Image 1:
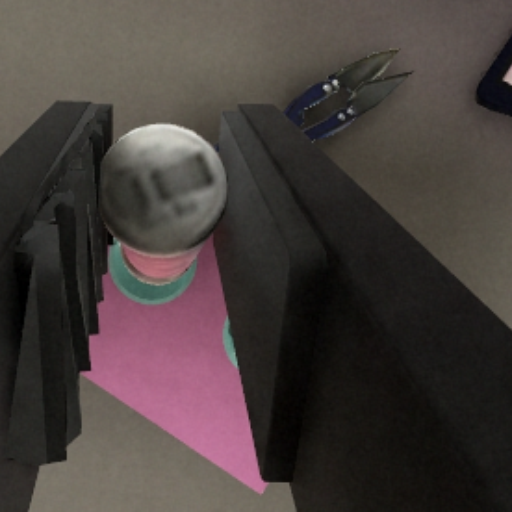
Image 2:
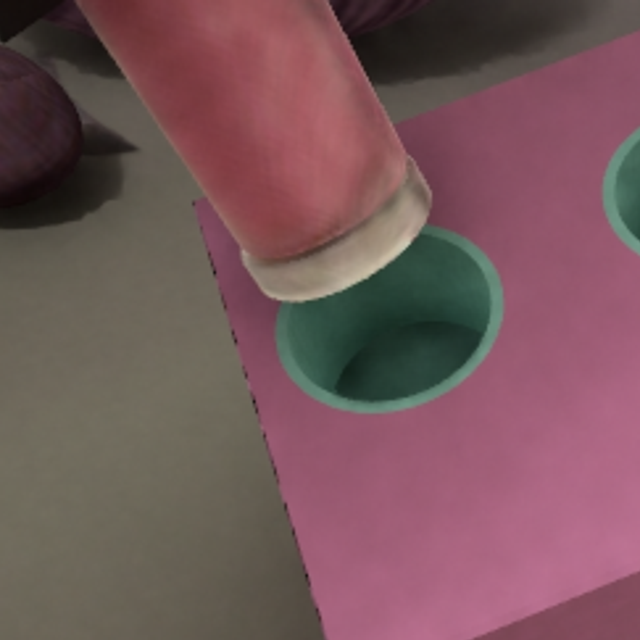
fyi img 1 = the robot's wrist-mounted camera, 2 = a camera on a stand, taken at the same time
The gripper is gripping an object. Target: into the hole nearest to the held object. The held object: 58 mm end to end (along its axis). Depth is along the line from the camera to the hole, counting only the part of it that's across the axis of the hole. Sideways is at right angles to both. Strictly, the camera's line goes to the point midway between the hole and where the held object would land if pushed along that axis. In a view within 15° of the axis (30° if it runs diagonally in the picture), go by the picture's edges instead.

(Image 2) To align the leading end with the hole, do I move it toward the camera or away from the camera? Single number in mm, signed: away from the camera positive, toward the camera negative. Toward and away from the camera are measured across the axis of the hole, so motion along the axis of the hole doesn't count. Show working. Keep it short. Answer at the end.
Image 2: leading end at (346, 241), hole at (388, 313)
Image 1: leading end at (158, 244), hole at (152, 259)
Let g be the gap along the axis, d the offset away from image 2's camera, and s the offset to the right in image 2
s ≈ -1.2 mm
In image 2 it looks 8.5 mm out along the axis: 0.67 g + 0.74 d + 0.01 s = 8.5
In image 1 it looks -4.3 mm out along the axis: 0.26 g - 0.92 d + 0.27 s = -4.3
Solving: g = 6.0 mm, d = 6.0 mm
Answer: -6.0
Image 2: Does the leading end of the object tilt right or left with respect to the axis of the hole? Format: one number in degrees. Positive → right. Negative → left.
8
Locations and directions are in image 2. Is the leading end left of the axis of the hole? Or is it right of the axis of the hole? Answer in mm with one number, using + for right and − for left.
-1.2
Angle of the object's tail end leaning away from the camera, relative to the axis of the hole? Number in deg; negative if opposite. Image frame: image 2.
21
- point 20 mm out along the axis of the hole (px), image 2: (332, 174)
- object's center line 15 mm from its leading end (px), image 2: (270, 113)
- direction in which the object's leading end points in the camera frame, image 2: [0.39, 0.67, 0.64]
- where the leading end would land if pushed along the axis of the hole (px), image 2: (362, 279)
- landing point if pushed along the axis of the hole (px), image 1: (160, 239)
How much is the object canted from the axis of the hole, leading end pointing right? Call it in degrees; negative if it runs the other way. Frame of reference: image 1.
-4
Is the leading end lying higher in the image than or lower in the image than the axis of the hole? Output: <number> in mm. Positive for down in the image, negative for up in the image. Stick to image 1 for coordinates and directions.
-5.8
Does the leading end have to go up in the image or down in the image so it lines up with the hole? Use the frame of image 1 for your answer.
down
